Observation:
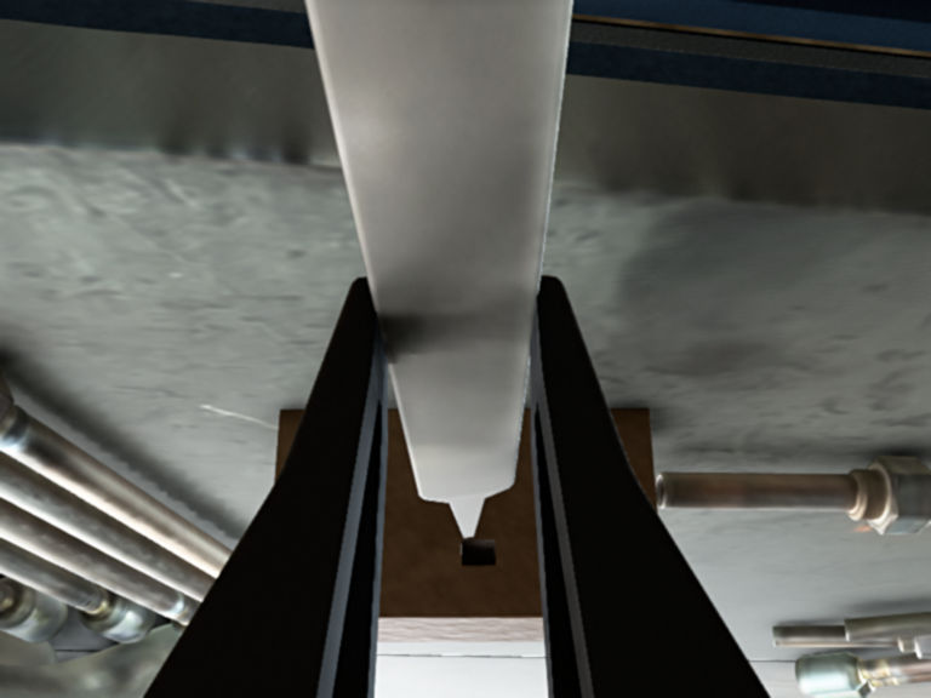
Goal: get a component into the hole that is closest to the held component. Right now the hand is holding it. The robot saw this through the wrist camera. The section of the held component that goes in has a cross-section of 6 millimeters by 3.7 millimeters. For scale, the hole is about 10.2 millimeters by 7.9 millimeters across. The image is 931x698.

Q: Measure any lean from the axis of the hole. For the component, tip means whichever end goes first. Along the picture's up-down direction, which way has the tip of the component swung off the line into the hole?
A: Upward
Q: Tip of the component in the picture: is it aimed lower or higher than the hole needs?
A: higher
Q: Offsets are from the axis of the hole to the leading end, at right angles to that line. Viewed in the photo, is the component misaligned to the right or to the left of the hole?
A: Left
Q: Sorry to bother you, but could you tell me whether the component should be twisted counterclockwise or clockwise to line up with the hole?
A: Clockwise
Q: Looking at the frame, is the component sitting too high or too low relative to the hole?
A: Too low
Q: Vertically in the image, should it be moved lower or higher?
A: Higher
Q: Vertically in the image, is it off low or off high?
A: Low
